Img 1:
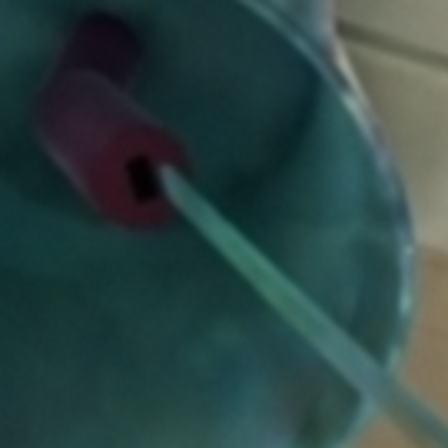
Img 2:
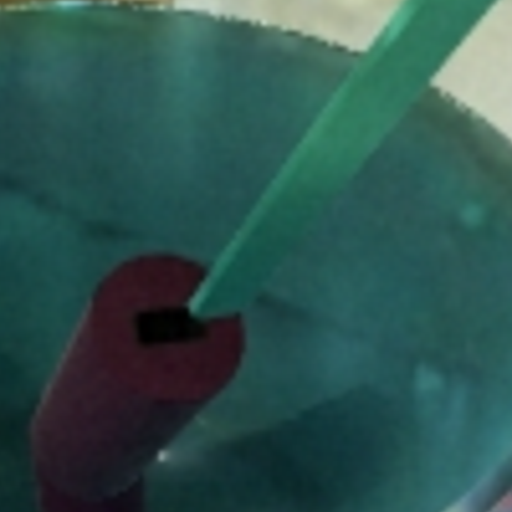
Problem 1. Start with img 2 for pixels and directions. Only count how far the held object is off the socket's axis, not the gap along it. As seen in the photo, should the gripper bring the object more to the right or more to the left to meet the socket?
It should bring it more to the left.
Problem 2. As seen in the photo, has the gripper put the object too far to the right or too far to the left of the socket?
It has put it too far to the right.
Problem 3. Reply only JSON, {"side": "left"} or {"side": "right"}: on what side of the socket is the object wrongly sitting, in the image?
{"side": "right"}
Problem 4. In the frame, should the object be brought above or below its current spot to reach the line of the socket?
Above
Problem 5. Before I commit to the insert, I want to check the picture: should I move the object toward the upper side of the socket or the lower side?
Move it toward the upper side in the picture.
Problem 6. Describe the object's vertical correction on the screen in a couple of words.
Move it up
